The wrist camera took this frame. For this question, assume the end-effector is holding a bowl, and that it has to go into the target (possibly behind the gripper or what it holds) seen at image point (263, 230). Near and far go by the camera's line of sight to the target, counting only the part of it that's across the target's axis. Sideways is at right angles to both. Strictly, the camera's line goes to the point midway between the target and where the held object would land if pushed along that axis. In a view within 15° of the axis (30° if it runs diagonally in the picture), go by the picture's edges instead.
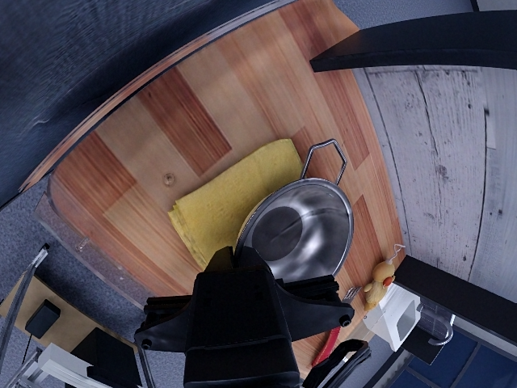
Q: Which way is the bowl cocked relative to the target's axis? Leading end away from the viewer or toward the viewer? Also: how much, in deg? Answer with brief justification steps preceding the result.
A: If it were straight, the bowl would be seen about 42° from end-on
It's seen about 41° from end-on
Its back end leans 42 - 41 = 1° toward the viewer, so its leading end points away from the viewer
Answer: Away, 1°
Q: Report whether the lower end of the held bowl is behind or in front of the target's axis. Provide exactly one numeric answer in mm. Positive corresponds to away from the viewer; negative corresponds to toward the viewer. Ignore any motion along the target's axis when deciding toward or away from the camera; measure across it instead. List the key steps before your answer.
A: Leading end at (277, 234), target at (263, 230)
Gap along the axis ≈ 5.5 mm
Pushed straight in, it lands at (273, 231)
Its miss has a component of 9.6 px away from the viewer
Scale that way ≈ 1.02 px/mm
Offset = 9.6 / 1.02 = 9.4 mm
Answer: 9.4
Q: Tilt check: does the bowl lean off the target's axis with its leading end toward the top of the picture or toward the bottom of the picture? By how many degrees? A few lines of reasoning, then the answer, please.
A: Leading end at (277, 234)
30 mm back along its center line: (301, 252)
If it were straight, that would be at (303, 250)
The difference has a component of 2.7 px toward the bottom of the picture
At about 1.51 px/mm, that's 2.7 / 1.51 = 1.8 mm
Its back end leans asin(1.8 / 30) = 3° that way, so its leading end points toward the top of the picture
Answer: Up, 3°
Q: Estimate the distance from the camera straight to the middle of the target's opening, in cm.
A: 19.2 cm
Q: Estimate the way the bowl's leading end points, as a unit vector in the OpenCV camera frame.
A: [-0.46, -0.27, 0.84]
